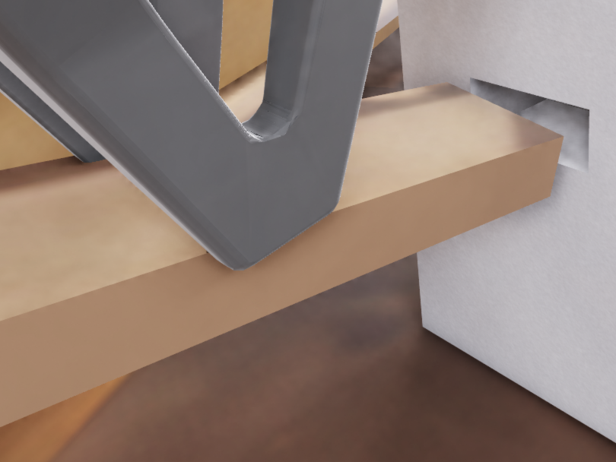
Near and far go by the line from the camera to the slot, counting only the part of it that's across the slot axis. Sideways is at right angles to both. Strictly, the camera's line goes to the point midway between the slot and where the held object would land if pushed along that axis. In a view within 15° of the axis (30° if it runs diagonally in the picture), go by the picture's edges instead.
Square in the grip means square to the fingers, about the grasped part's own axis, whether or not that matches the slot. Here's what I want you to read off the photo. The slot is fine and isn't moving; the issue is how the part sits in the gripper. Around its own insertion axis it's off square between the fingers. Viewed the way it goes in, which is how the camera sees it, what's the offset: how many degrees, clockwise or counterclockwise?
7 degrees clockwise
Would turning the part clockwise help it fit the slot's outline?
No.
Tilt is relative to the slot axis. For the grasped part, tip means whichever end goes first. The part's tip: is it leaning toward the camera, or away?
away
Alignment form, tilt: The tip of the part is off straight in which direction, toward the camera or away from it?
The tip is off straight by 6° away from the camera.
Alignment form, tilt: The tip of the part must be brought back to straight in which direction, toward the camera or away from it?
The tip must be brought back 6° toward the camera.
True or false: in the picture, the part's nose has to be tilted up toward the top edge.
True
